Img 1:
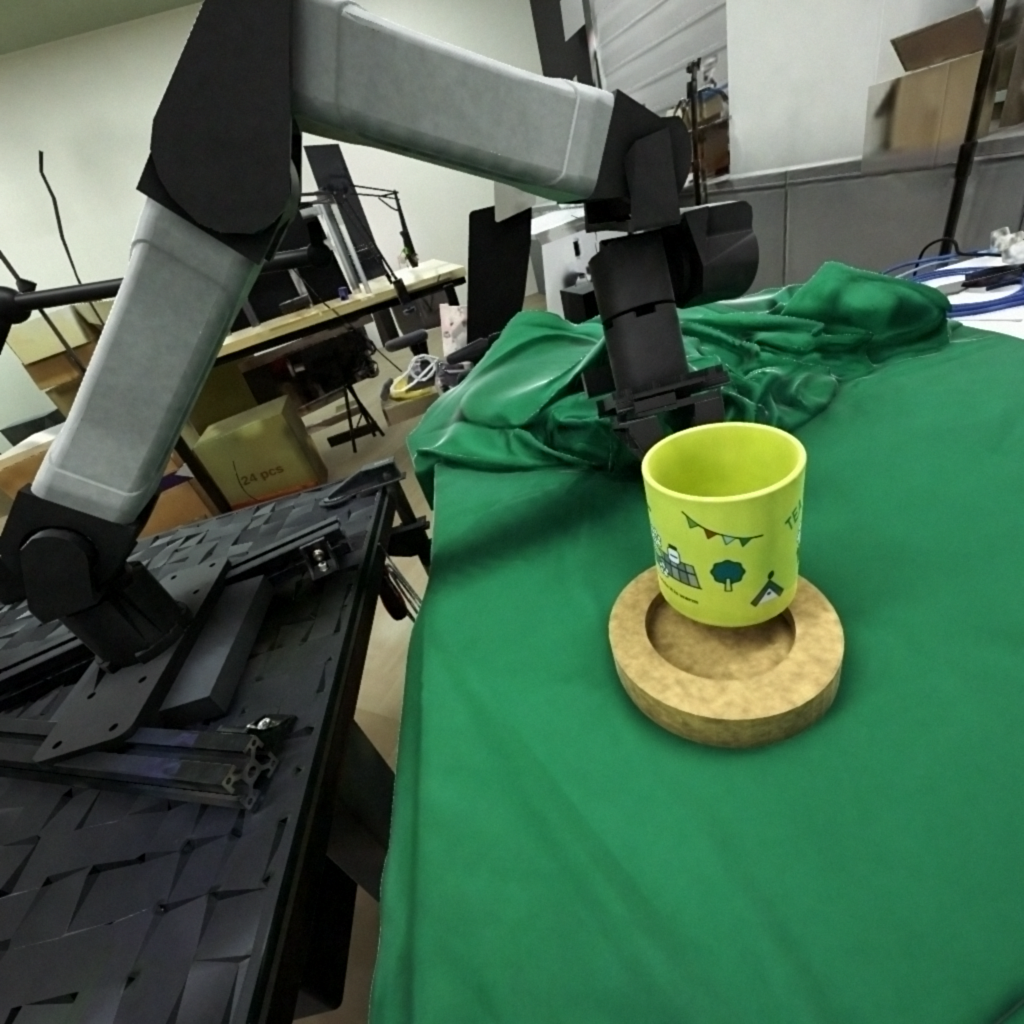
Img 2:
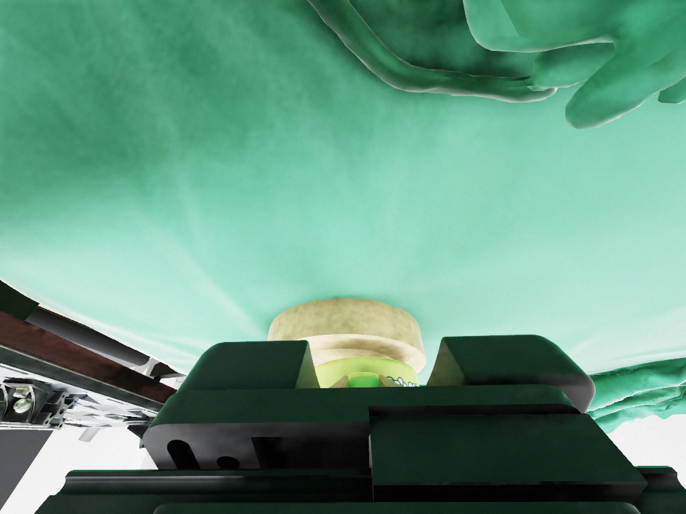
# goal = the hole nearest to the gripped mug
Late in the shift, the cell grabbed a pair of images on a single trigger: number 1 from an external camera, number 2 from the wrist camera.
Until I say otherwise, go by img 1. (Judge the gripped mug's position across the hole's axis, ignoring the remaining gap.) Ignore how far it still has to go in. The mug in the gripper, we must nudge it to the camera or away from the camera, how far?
To the camera, 24.8 mm.

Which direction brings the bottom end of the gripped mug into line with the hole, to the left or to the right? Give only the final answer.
left

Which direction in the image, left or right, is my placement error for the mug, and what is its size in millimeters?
Right, 6.5 mm
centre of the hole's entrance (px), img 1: (716, 621)
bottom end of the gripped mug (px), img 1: (724, 581)
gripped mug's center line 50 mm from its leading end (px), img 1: (721, 521)
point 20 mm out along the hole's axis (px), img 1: (714, 599)
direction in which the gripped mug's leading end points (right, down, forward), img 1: [0.26, 0.81, 0.53]
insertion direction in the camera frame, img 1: [0.26, 0.81, 0.53]
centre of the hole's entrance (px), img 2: (344, 368)
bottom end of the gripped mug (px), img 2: (361, 375)
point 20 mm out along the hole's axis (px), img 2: (344, 393)
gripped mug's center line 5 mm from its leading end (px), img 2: (361, 381)
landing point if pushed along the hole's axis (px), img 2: (360, 359)
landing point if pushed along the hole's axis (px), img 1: (725, 594)

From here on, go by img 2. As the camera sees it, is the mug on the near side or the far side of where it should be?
the near side

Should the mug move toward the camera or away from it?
away
